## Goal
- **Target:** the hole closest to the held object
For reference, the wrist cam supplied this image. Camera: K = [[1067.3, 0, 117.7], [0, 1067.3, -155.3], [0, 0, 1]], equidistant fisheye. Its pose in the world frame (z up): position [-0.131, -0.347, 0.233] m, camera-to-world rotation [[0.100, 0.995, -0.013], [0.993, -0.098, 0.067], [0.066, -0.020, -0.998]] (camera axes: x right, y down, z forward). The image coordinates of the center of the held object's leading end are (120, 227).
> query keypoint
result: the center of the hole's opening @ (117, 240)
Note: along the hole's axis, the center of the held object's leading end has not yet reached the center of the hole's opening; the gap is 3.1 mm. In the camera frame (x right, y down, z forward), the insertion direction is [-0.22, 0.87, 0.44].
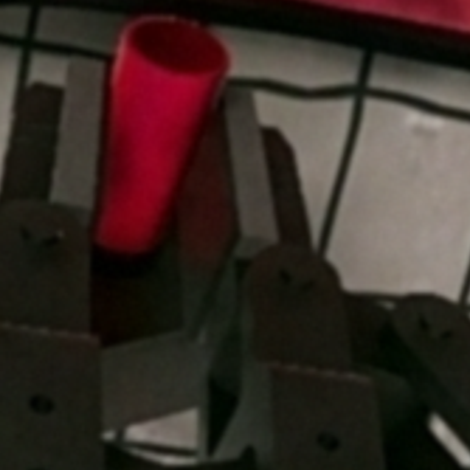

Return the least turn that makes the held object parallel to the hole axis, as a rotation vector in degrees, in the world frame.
[2, 5, 0]
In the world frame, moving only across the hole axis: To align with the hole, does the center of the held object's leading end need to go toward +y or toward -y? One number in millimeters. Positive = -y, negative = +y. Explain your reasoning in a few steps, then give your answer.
Move to the right ≈ 0.2 mm, along [0.39, 0.90, 0.17]
Move further from the camera ≈ -0.2 mm, along [-0.38, 0.33, -0.87]
y: 0.2 × 0.9 + -0.2 × 0.33 = 0.1 mm
Answer: -0.1
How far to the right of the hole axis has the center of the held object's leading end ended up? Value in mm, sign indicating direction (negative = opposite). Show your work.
Leading end at (120, 227), hole at (117, 240)
Gap along the axis ≈ 3.1 mm
Pushed straight in, it lands at (116, 239)
Its miss has a component of 1.5 px to the left
Scale that way ≈ 6.02 px/mm
Offset = 1.5 / 6.02 = 0.2 mm
Answer: -0.2
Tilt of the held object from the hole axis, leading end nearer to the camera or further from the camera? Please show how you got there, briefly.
If it were straight, the held object would be seen about 44° from end-on
It's seen about 49° from end-on
Its tail end leans 49 - 44 = 5° further from the camera, so its leading end points nearer to the camera
Answer: nearer
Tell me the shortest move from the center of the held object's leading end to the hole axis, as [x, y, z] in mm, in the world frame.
[0.2, 0.1, 0.2]
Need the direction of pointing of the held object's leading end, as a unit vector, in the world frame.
[0.87, -0.29, -0.39]
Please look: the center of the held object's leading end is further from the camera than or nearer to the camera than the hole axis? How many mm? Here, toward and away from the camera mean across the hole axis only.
0.2 mm further
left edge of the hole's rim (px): (70, 224)
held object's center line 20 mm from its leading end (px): (150, 134)
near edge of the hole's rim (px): (105, 275)
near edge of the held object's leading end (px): (111, 254)
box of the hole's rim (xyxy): [68, 205, 165, 278]
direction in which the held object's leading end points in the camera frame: [-0.23, 0.90, 0.36]
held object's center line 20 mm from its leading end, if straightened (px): (149, 141)
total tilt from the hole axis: 5°
